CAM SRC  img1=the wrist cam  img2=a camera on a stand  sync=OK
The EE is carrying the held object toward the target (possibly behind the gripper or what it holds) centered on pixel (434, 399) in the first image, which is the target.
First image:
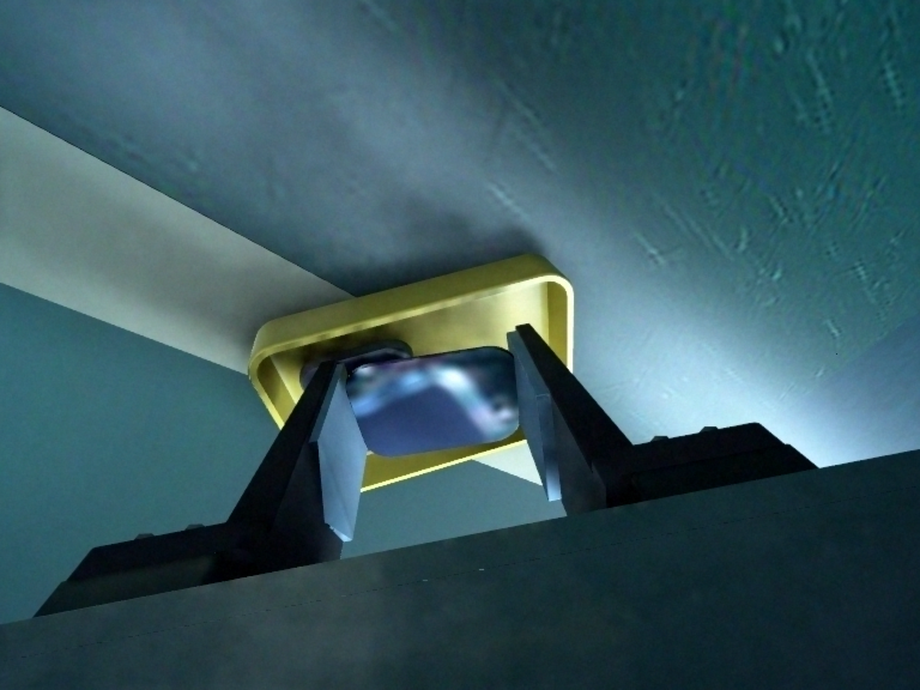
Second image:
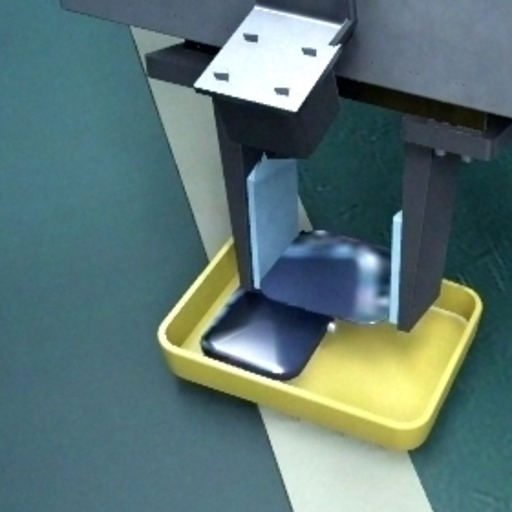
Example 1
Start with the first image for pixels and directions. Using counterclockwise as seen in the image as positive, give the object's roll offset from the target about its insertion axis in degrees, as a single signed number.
-2
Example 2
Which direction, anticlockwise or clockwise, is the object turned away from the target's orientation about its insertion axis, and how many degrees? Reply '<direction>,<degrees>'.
clockwise,2
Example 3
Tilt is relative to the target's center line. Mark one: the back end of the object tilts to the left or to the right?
left
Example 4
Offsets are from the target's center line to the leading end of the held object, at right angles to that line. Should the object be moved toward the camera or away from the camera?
away from the camera
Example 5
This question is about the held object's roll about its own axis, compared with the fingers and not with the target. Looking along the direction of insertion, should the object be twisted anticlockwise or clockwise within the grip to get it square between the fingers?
anticlockwise
